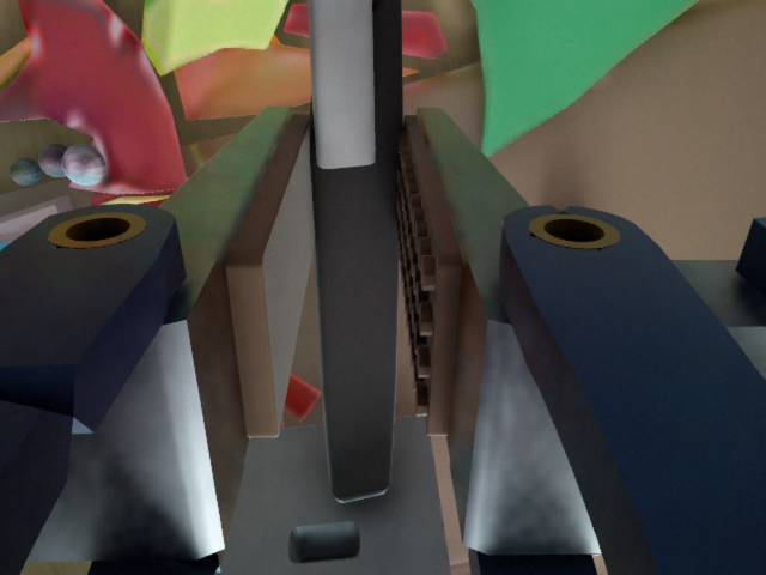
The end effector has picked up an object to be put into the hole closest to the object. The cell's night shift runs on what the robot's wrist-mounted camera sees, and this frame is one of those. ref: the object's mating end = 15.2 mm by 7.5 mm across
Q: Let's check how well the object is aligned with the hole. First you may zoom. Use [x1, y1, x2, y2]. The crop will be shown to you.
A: [200, 295, 480, 575]
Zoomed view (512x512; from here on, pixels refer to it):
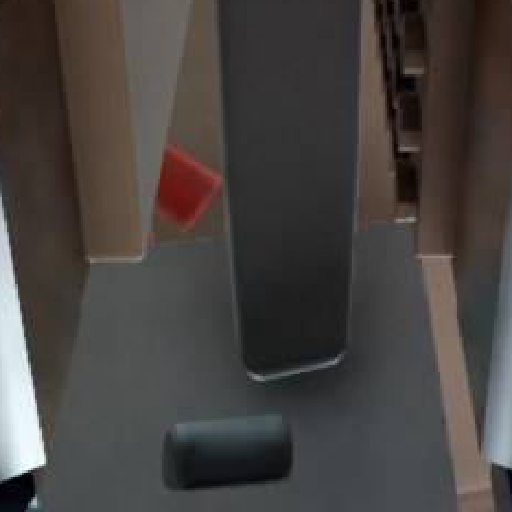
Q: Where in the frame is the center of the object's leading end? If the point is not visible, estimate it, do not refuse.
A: (292, 354)
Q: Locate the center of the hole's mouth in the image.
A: (227, 451)
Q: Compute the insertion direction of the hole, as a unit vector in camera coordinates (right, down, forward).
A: [0.08, 0.79, 0.61]
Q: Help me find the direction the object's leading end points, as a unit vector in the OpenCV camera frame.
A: [-0.02, 0.79, 0.62]
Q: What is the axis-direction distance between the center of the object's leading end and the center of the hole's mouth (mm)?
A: 2.8 mm
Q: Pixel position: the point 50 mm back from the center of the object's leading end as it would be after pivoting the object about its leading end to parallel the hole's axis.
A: (245, 88)
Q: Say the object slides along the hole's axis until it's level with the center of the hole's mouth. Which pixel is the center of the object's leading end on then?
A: (294, 365)
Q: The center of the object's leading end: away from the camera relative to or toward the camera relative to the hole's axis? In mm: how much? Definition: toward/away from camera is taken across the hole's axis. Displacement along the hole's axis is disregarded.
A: Away, 9.9 mm
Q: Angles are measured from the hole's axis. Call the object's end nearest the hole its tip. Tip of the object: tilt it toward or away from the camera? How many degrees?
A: Toward, 2°
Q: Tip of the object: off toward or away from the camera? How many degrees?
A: Away, 2°
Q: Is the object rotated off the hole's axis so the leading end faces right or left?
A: Left
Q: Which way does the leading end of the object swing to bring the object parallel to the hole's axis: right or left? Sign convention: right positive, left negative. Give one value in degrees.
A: 5
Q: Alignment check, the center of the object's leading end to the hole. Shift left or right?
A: Left
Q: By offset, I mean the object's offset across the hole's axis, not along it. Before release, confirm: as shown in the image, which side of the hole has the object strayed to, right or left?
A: Right
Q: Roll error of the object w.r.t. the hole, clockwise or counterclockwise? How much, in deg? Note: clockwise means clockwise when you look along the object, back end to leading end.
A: Counterclockwise, 10°
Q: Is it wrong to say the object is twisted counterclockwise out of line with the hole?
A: No
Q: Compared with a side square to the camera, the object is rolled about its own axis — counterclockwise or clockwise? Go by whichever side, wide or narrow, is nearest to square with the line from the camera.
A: Counterclockwise
